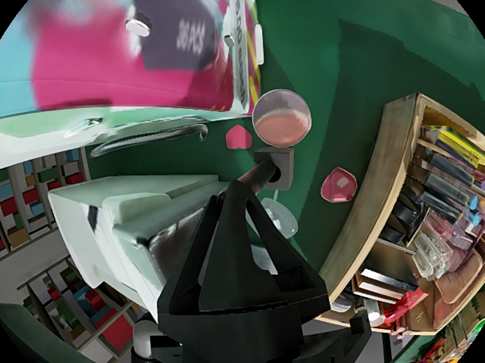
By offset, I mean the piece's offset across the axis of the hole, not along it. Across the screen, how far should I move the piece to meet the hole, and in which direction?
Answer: 4.0 mm to the right
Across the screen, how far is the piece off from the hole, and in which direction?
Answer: 4.0 mm to the left
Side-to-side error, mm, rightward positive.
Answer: -4.0 mm
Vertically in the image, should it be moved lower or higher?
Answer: Lower
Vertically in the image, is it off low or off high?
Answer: High
